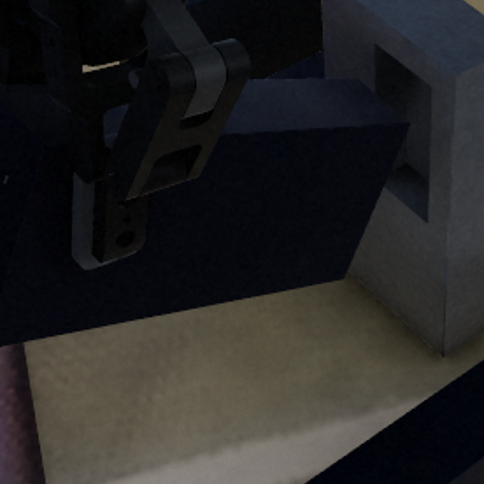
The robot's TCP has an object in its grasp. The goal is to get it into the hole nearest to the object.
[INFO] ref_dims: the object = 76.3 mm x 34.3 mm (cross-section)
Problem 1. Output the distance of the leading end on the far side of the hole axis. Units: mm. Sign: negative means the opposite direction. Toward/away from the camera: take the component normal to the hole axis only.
-4.8

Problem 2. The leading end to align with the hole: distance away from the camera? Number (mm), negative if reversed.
4.8
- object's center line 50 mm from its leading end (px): (252, 190)
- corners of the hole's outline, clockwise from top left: (374, 42), (432, 87), (428, 224), (376, 179)
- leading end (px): (350, 180)

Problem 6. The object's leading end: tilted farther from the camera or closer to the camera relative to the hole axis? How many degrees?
farther, 21 deg

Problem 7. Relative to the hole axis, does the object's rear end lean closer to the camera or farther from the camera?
closer

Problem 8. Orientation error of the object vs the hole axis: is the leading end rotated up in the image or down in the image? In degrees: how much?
down, 16 deg

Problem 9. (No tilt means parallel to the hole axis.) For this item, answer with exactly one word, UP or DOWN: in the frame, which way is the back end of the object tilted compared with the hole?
UP
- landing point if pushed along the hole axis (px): (413, 145)
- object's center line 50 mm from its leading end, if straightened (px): (245, 237)
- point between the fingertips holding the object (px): (73, 204)

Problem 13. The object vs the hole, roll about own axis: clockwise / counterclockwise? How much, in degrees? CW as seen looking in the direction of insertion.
clockwise, 1 deg
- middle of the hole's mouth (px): (402, 136)
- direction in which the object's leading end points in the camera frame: [0.59, -0.09, 0.80]
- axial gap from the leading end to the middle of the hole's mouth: 33.1 mm
